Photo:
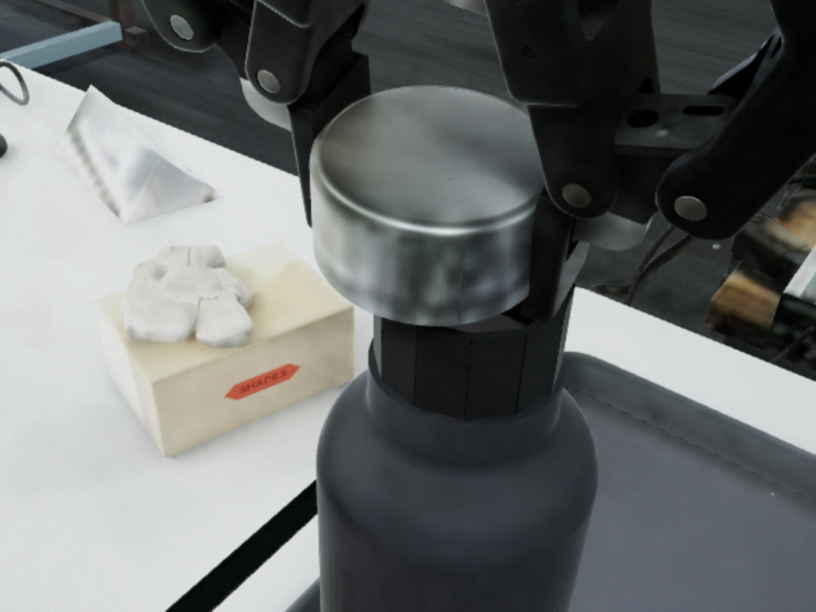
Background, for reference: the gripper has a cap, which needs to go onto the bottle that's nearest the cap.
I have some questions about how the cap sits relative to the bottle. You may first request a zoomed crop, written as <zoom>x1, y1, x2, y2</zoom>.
<zoom>160, 0, 650, 490</zoom>
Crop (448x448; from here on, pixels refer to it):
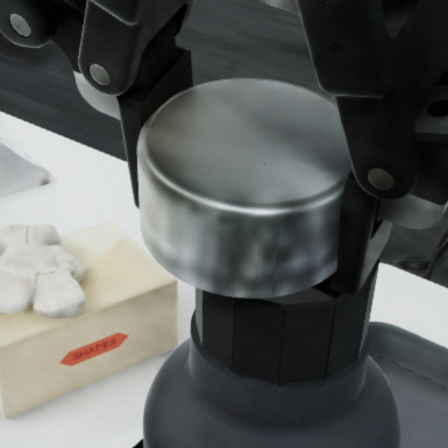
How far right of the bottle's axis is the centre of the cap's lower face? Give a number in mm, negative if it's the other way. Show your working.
Leading end at x=247, y=221, bottle at x=287, y=253
Gap along the axis ≈ 8.8 mm
Pushed straight on, it lands at x=246, y=253
Its miss has a component of 41.7 px left
Scale that way ≈ 4.16 px/mm
Offset = 41.7 / 4.16 = 10.0 mm
Final answer: -10.0
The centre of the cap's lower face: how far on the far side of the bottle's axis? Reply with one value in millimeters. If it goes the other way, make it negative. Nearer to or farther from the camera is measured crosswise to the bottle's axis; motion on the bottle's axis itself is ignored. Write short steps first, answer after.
Leading end at x=247, y=221, bottle at x=287, y=253
Gap along the axis ≈ 8.8 mm
Pushed straight on, it lands at x=246, y=253
Its miss has a component of 2.5 px toward the camera
Scale that way ≈ 2.33 px/mm
Offset = 2.5 / 2.33 = 1.1 mm
Final answer: -1.1
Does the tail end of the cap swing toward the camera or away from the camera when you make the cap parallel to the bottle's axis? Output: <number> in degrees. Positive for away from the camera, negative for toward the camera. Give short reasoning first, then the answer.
If it were straight, the cap would be seen about 58° from end-on
It's seen about 49° from end-on
Its tail end leans 58 - 49 = 9° toward the camera, so its leading end points away from the camera
Final answer: 9
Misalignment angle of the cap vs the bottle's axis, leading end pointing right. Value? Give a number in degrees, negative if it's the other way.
-1
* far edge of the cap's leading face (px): x=254, y=157
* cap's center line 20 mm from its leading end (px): x=252, y=151
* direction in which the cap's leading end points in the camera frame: [-0.04, 0.70, 0.71]
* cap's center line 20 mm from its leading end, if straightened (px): x=251, y=143
